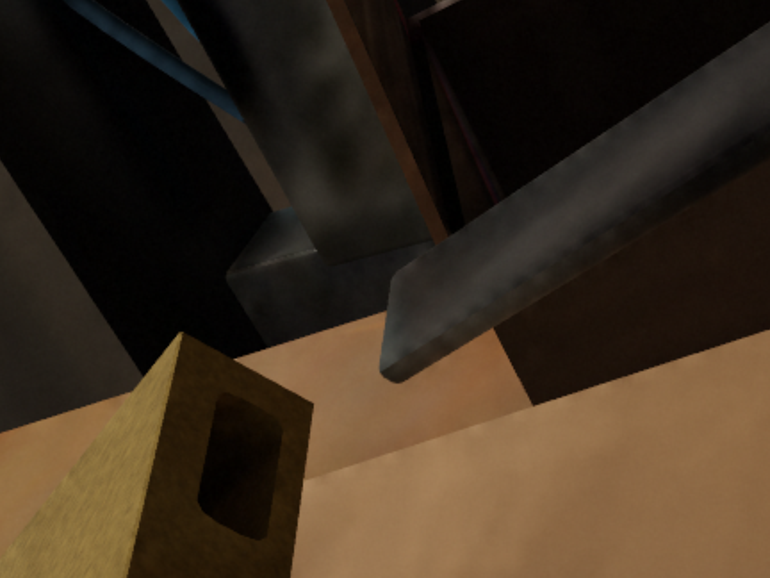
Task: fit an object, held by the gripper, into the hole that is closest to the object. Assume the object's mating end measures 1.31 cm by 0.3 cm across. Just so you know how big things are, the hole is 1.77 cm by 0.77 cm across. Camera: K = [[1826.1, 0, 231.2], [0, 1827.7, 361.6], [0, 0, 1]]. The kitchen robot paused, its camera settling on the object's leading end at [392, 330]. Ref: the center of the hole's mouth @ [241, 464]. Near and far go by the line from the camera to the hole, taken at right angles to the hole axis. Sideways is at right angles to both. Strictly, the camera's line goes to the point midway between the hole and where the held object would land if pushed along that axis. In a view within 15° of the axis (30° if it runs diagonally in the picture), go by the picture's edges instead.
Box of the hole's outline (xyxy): [197, 392, 282, 540]
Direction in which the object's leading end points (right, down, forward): [-0.61, 0.42, 0.67]
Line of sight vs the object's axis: 52°
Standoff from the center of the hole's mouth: 16.1 mm
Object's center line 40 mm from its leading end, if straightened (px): [667, 27]
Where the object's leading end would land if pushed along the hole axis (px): [302, 430]

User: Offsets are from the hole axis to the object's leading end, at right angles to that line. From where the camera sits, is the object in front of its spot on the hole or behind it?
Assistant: behind

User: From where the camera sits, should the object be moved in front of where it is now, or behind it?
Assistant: in front

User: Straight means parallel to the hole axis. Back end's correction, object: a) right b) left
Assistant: b

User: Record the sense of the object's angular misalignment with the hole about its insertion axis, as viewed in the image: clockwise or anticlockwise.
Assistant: anticlockwise

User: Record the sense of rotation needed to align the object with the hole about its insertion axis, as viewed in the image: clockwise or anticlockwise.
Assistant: clockwise

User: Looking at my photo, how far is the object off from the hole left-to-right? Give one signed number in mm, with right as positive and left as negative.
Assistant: +2.2 mm

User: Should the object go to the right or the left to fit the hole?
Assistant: It should go to the left.

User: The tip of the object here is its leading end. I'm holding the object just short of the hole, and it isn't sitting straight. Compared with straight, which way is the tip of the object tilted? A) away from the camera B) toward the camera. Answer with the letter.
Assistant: A
